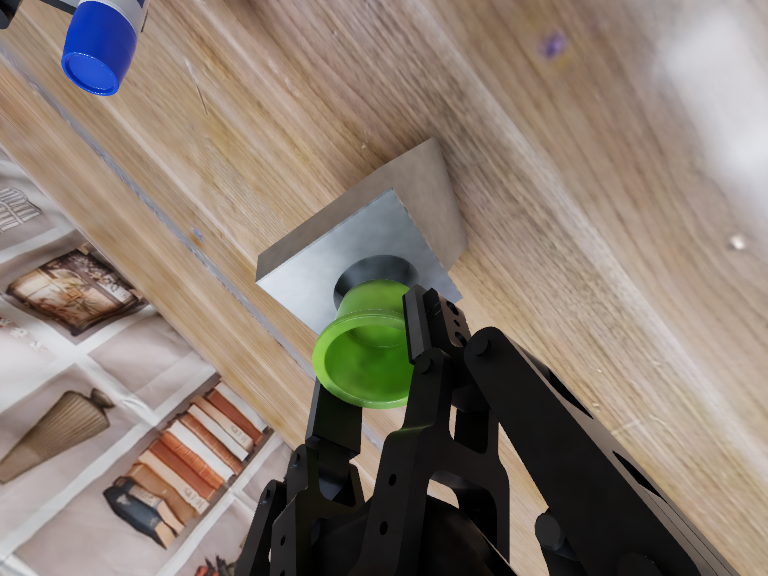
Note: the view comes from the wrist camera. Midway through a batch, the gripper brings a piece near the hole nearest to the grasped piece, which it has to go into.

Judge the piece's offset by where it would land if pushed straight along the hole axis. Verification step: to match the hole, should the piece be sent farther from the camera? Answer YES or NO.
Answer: NO
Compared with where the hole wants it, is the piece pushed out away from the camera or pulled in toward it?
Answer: Pushed out
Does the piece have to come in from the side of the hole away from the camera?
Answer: Yes
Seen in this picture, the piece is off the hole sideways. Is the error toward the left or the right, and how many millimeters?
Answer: Toward the left, 1.8 mm
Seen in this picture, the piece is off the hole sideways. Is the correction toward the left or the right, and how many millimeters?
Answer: Toward the right, 1.8 mm
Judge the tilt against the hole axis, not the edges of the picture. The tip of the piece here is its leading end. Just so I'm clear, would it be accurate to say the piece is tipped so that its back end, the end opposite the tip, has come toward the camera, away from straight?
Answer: Yes
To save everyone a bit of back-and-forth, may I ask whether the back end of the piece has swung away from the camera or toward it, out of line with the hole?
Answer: Toward
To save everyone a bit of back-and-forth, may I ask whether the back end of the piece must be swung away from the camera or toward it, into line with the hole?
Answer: Away
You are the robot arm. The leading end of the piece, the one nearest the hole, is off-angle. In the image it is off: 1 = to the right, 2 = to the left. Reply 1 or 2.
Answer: 1
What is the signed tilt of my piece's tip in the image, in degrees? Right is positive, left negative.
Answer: 14°
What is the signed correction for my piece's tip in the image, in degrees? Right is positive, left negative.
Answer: -14°
